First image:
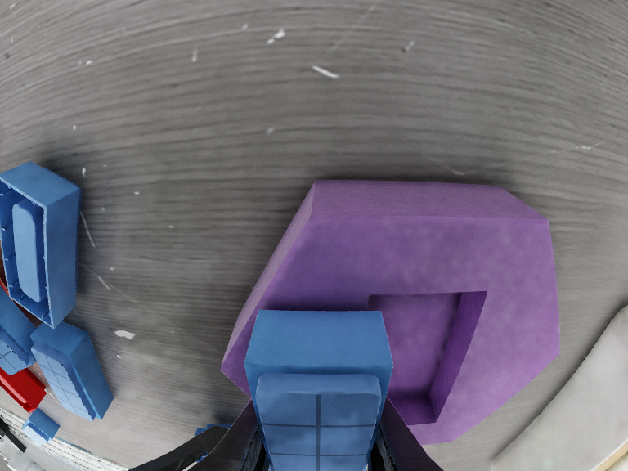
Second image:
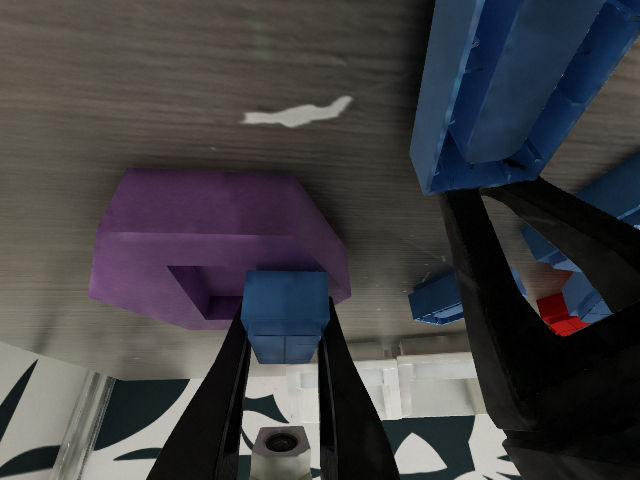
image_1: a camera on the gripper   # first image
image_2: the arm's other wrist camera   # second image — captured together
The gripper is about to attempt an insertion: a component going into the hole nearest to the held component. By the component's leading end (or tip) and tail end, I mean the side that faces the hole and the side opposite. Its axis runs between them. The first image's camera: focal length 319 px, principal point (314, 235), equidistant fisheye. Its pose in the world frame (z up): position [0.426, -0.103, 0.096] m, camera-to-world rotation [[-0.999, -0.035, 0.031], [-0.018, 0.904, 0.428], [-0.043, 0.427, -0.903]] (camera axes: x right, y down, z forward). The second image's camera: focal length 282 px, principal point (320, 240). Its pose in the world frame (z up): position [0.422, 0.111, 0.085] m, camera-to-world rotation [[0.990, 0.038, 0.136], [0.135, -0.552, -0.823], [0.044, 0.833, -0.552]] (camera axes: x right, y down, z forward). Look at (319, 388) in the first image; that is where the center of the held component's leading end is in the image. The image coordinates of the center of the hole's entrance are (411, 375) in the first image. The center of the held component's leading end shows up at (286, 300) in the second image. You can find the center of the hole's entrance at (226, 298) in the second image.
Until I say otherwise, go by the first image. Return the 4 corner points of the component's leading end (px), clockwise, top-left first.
(258, 309), (381, 310), (360, 435), (278, 434)
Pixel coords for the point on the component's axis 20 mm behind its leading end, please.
(318, 441)
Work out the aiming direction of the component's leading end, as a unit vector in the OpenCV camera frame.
[0.03, -0.41, 0.91]
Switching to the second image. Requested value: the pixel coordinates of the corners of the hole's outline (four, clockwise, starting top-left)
(166, 265), (255, 266), (265, 319), (205, 319)
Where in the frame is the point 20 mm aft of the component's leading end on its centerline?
(285, 342)
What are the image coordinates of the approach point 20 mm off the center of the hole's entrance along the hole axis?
(219, 340)
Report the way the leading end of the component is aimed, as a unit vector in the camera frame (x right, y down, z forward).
[-0.03, -0.84, 0.54]
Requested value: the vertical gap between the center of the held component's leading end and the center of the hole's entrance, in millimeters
2 mm
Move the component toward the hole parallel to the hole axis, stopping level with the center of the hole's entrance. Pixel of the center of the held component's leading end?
(286, 295)
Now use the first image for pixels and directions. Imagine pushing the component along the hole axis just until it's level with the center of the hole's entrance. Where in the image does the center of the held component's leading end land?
(319, 382)
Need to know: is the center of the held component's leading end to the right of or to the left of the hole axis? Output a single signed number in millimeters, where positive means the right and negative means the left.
-30
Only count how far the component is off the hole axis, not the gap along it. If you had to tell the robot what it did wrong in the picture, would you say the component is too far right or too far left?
I'd say it's too far left.
